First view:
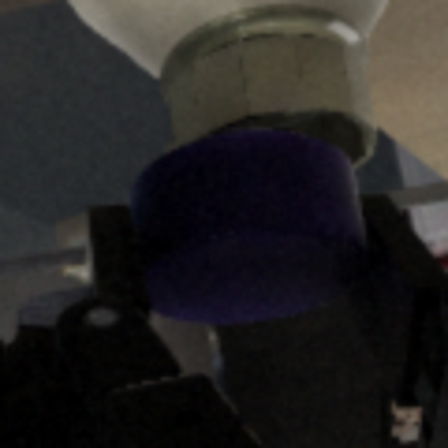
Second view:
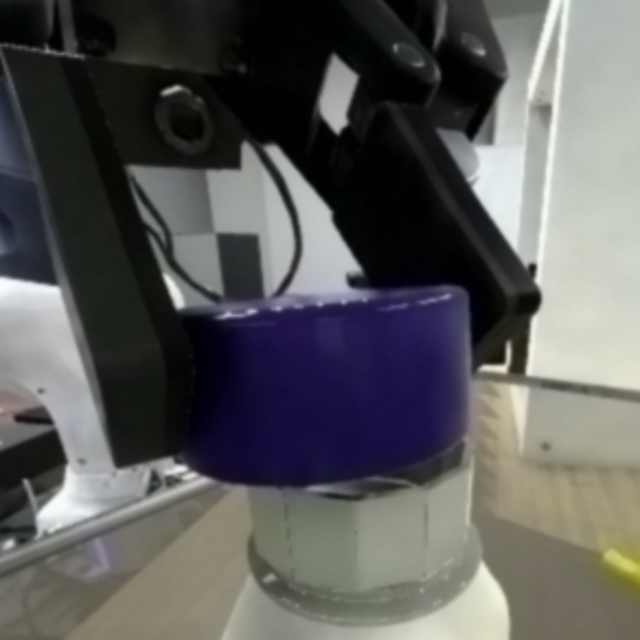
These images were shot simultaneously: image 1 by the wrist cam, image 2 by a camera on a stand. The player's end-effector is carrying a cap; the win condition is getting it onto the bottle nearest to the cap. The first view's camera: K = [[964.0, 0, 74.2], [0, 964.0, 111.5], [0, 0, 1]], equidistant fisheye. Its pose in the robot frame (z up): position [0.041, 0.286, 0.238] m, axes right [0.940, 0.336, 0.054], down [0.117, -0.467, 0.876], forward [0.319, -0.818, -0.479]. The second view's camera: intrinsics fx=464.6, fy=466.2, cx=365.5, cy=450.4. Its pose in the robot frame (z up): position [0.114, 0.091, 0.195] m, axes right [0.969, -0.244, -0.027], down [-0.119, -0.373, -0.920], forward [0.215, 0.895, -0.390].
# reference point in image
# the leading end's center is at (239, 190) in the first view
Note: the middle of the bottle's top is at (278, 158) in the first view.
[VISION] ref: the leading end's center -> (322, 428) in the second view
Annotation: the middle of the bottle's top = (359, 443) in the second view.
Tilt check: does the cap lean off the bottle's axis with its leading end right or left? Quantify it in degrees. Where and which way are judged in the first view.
0°
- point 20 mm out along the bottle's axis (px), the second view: (354, 312)
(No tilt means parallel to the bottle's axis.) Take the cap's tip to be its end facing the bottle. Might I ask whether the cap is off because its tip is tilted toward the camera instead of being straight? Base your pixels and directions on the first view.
No
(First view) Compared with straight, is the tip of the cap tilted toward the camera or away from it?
The tip is tilted 4° away from the camera.
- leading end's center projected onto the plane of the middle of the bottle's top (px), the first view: (235, 165)
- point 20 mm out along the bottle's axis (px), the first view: (294, 265)
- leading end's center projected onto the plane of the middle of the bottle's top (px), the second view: (324, 459)
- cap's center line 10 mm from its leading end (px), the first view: (246, 242)
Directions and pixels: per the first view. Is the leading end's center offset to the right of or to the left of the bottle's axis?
left
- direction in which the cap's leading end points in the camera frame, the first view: [-0.04, -0.85, 0.53]
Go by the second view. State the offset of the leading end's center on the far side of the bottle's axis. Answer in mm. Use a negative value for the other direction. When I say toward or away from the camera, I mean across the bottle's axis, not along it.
-5.4
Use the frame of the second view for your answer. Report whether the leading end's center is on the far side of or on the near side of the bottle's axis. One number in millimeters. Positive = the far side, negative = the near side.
-5.4
